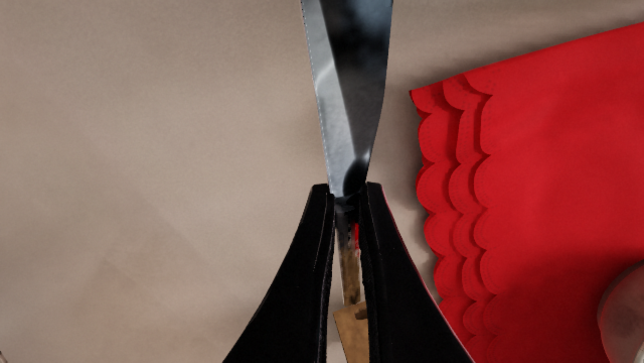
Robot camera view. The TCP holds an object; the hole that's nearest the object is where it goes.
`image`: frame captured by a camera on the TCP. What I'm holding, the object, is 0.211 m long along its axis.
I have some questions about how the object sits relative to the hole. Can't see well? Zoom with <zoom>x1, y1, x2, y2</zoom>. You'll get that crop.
<zoom>300, 240, 410, 350</zoom>
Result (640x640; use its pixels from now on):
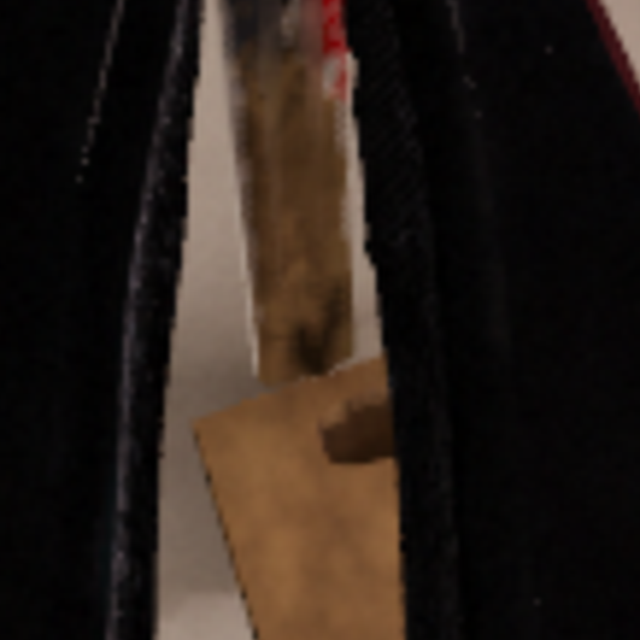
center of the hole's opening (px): [382, 421]
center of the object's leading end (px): [305, 363]
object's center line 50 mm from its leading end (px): [296, 185]
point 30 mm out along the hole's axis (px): [370, 293]
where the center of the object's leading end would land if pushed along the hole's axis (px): [308, 384]
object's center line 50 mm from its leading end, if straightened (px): [263, 117]
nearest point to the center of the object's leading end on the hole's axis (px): [380, 401]

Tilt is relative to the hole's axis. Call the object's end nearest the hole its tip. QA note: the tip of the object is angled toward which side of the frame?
Left

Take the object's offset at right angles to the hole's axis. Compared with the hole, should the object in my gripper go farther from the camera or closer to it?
It should go closer to the camera.

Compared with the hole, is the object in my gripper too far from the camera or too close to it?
It's too far from the camera.

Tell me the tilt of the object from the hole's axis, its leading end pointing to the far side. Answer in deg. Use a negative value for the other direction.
7.5

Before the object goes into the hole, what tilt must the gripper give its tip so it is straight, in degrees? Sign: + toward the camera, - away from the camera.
+7.5°
